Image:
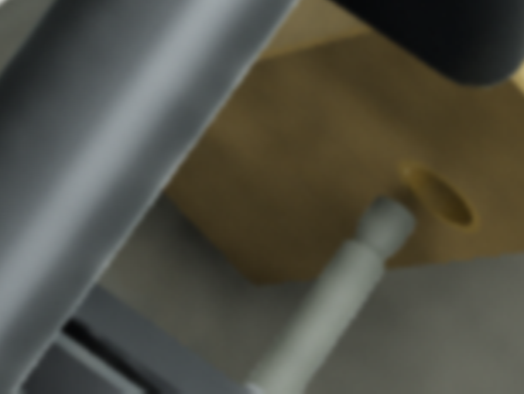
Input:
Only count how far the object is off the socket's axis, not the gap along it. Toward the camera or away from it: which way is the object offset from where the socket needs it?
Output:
Away
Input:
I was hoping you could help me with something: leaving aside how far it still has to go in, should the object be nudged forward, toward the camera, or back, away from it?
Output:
forward
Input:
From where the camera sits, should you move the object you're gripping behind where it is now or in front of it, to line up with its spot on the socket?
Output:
In front
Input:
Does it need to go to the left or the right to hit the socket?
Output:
right
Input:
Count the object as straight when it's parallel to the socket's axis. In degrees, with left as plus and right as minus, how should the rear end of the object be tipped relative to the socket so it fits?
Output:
+5°
